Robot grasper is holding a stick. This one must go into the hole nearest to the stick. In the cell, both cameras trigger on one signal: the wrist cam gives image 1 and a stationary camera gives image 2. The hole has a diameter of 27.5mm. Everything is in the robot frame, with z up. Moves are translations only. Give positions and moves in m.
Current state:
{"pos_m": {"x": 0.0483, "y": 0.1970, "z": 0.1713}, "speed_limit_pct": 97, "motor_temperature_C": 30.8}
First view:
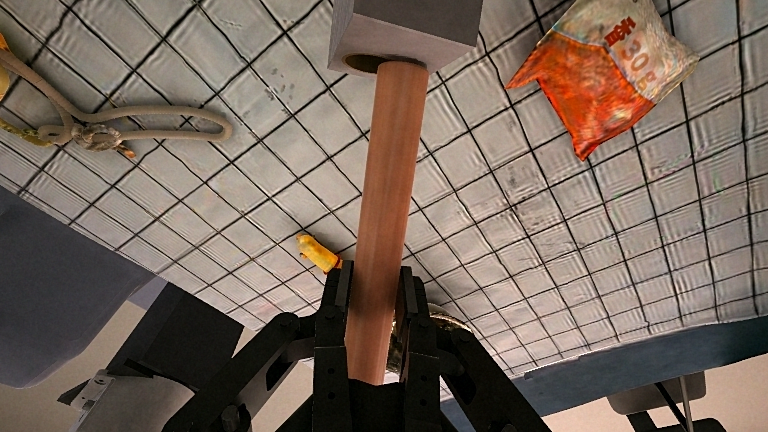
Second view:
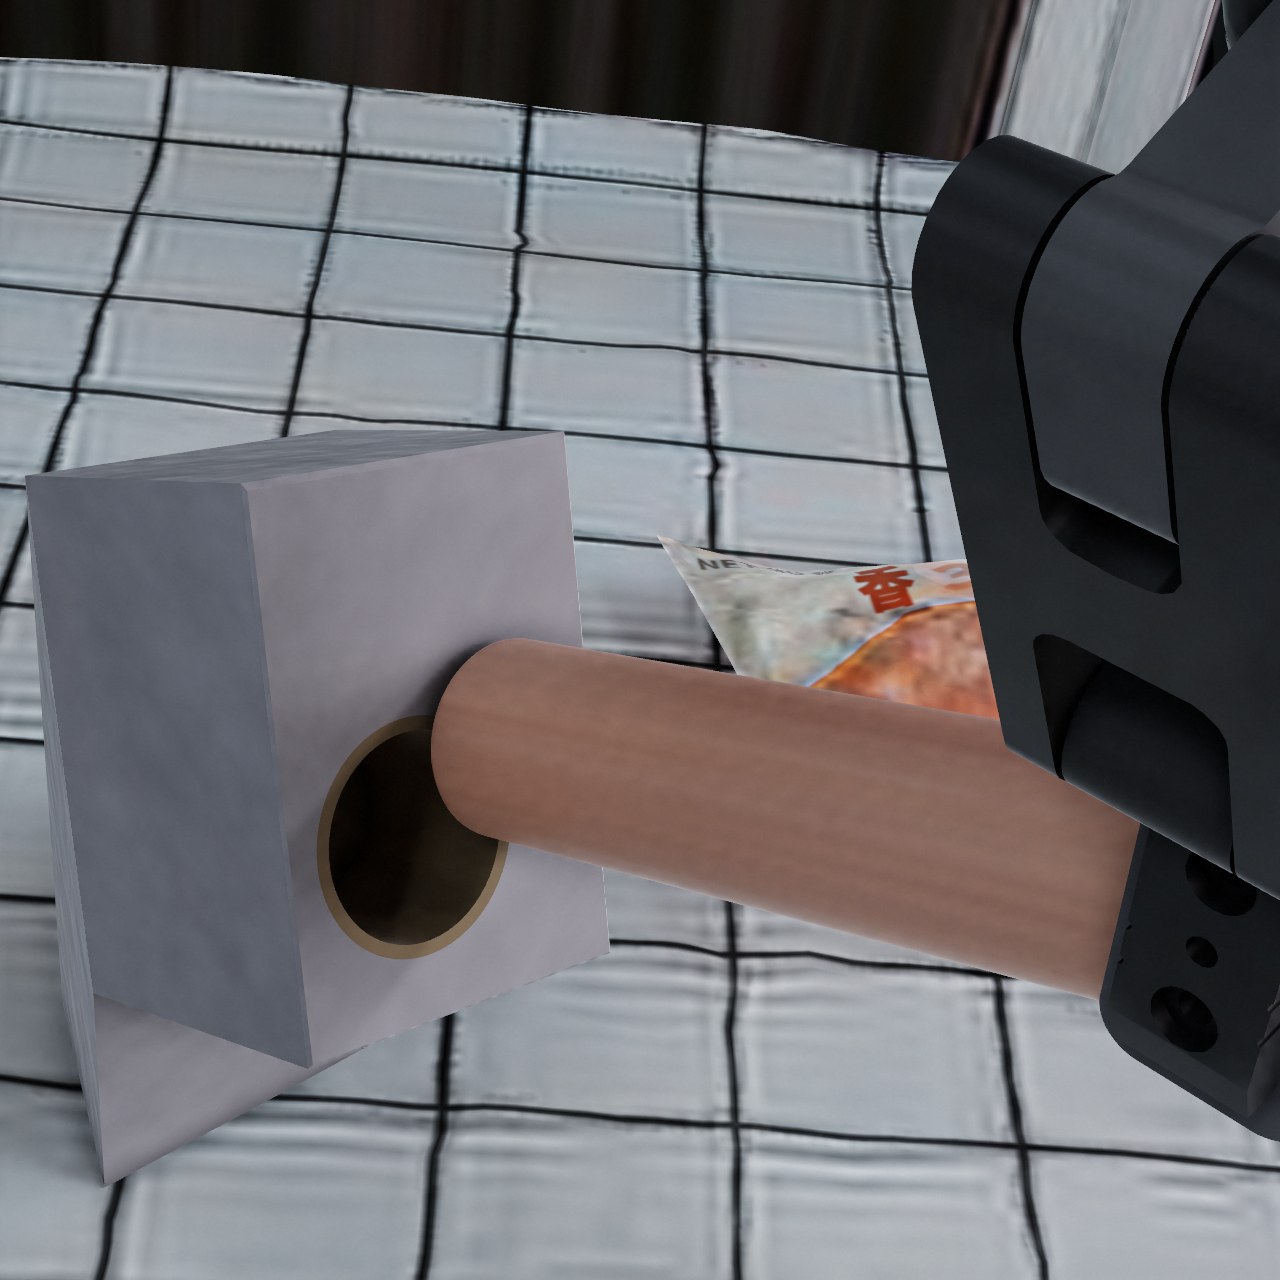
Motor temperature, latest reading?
30.8 C
